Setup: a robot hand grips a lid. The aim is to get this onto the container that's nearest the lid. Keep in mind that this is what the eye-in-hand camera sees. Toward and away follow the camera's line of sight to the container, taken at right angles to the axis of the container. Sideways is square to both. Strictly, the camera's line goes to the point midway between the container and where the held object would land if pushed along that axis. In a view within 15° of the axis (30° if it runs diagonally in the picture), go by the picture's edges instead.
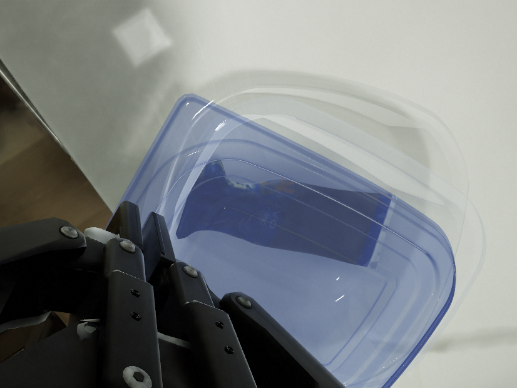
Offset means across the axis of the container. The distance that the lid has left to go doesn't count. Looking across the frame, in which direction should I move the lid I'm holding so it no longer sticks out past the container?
To the right.
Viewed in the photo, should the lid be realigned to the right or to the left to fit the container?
Right
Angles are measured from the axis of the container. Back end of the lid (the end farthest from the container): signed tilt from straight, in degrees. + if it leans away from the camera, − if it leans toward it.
7°
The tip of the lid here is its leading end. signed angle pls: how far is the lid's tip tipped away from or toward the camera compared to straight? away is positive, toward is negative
-7°
